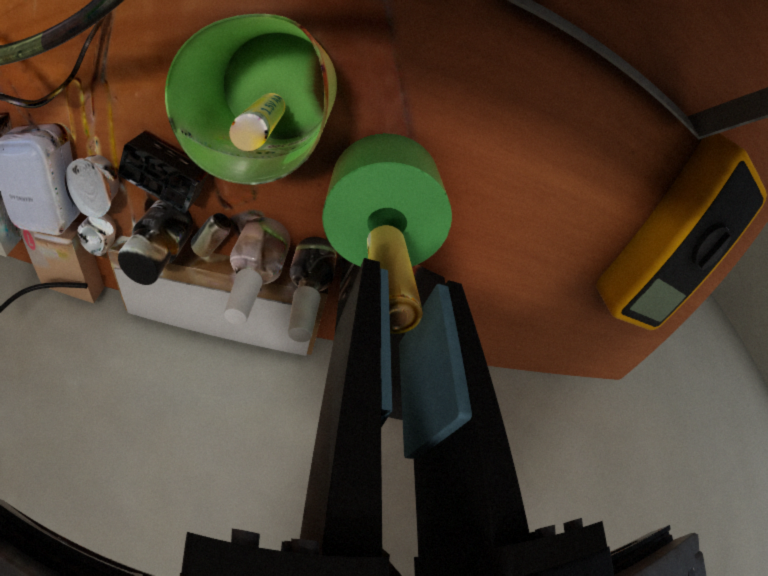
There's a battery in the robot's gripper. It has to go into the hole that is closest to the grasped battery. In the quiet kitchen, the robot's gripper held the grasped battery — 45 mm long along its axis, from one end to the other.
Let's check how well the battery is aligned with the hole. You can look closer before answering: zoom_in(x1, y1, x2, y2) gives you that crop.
zoom_in(240, 140, 490, 390)
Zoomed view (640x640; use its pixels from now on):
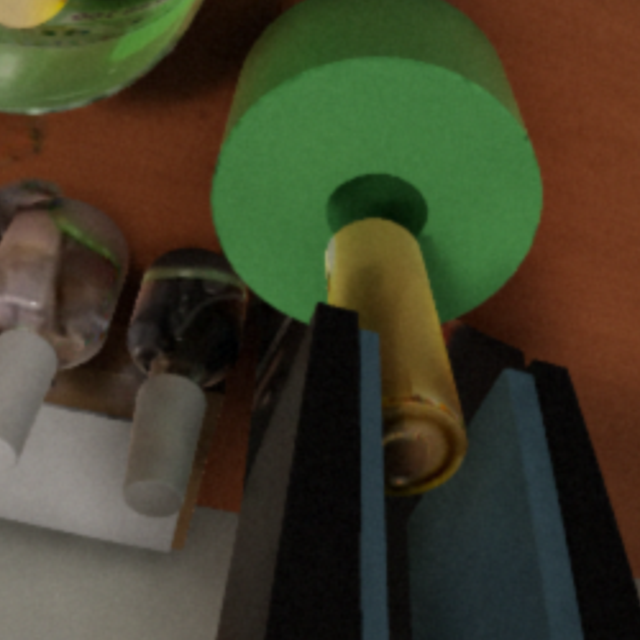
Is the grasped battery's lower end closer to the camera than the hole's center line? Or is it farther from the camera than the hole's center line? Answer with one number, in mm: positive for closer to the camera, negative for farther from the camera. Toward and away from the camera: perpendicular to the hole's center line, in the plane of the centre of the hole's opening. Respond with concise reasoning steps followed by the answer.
Leading end at (373, 255), hole at (377, 212)
Gap along the axis ≈ 17.6 mm
Pushed straight in, it lands at (371, 193)
Its miss has a component of 19.4 px closer to the camera
Scale that way ≈ 5.05 px/mm
Offset = 19.4 / 5.05 = 3.8 mm
Final answer: 3.8
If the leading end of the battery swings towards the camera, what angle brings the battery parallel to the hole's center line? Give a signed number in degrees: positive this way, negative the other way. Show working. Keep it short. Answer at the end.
If it were straight, the battery would be seen about 36° from end-on
It's seen about 28° from end-on
Its tail end leans 36 - 28 = 8° closer to the camera, so its leading end points farther from the camera
Final answer: 8
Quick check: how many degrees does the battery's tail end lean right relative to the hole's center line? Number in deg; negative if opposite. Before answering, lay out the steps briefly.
Leading end at (373, 255)
30 mm back along its center line: (390, 371)
If it were straight, that would be at (378, 398)
The difference has a component of 13.2 px right
At about 8.24 px/mm, that's 13.2 / 8.24 = 1.6 mm
Its tail end leans asin(1.6 / 30) = 3° that way, so its leading end points left
Final answer: 3
